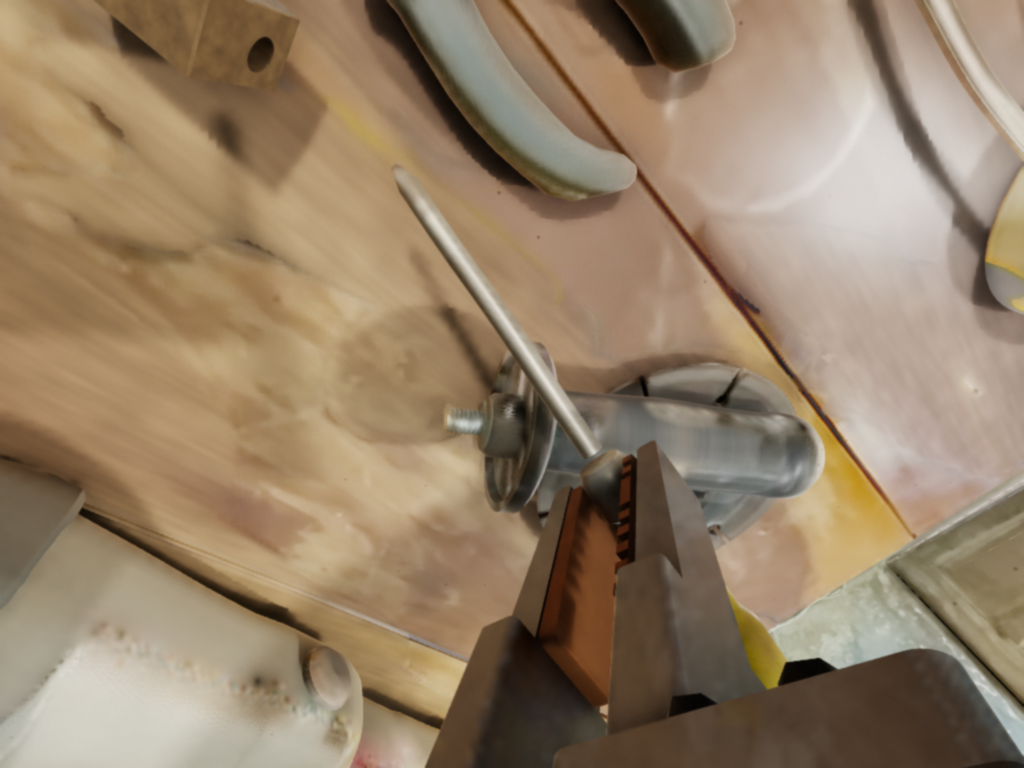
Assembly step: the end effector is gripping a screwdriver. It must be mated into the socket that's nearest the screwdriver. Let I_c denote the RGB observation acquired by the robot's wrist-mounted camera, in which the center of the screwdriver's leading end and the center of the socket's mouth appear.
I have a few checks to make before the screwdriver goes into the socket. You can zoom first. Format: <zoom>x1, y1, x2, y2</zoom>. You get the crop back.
<zoom>150, 0, 590, 440</zoom>
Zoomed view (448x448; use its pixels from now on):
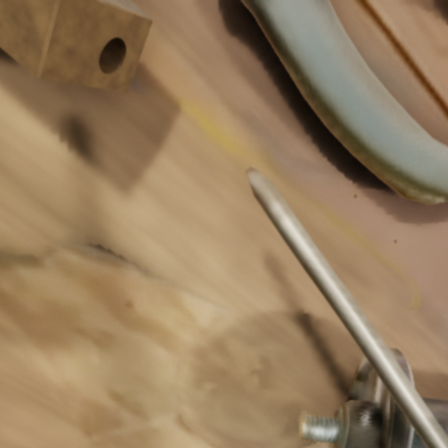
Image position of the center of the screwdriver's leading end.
(249, 168)
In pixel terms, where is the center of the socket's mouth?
(112, 56)
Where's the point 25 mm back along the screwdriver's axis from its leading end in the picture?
(319, 273)
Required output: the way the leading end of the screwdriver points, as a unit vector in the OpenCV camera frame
[-0.56, -0.83, 0.00]
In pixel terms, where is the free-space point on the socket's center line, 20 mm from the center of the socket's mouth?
(193, 123)
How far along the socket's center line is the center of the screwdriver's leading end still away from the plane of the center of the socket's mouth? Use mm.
32.9 mm
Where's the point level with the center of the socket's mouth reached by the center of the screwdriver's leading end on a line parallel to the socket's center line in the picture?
(119, 61)
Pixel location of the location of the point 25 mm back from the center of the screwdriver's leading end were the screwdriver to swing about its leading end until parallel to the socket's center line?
(346, 249)
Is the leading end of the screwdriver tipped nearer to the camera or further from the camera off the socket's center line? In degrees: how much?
4 degrees further
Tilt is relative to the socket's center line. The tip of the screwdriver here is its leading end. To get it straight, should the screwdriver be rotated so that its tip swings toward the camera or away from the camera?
Toward the camera
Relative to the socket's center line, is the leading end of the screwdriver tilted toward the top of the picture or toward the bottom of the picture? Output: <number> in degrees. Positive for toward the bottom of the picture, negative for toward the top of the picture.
-16
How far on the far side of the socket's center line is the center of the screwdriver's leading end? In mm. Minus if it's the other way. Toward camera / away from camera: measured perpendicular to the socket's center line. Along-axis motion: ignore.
2.1
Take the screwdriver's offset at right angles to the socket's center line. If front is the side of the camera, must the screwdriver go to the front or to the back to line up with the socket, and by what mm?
To the front, 2.1 mm.
